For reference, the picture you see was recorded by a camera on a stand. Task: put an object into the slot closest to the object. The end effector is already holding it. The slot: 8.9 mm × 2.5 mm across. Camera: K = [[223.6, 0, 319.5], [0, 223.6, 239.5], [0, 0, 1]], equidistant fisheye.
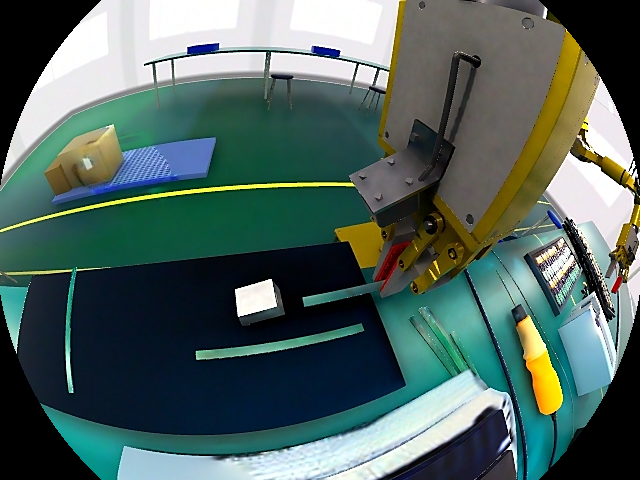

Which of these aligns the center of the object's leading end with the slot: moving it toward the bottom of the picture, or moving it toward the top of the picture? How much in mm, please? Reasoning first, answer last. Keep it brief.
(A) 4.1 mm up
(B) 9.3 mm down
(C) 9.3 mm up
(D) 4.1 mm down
Leading end at [303, 302], slot at [276, 297]
Gap along the axis ≈ 18.8 mm
Pushed straight in, it lands at [281, 308]
Its miss has a component of 11.5 px toward the bottom of the picture
Scale that way ≈ 1.24 px/mm
Offset = 11.5 / 1.24 = 9.3 mm
So: C

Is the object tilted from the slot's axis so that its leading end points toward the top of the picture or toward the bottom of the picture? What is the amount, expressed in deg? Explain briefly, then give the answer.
Leading end at [303, 302]
50 mm back along its center line: [357, 290]
If it were straight, that would be at [362, 283]
The difference has a component of 6.4 px toward the bottom of the picture
At about 1.16 px/mm, that's 6.4 / 1.16 = 5.5 mm
Its rear end leans asin(5.5 / 50) = 6° that way, so its leading end points toward the top of the picture
So: Up, 6°

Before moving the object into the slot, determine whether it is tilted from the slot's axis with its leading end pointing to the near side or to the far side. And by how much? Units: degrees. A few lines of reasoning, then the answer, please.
If it were straight, the object would be seen about 84° from end-on
It's seen about 104° from end-on
Its rear end leans 104 - 84 = 20° to the far side, so its leading end points to the near side
So: Near side, 20°

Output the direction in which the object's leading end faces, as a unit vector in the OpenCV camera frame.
[-0.93, 0.10, -0.35]
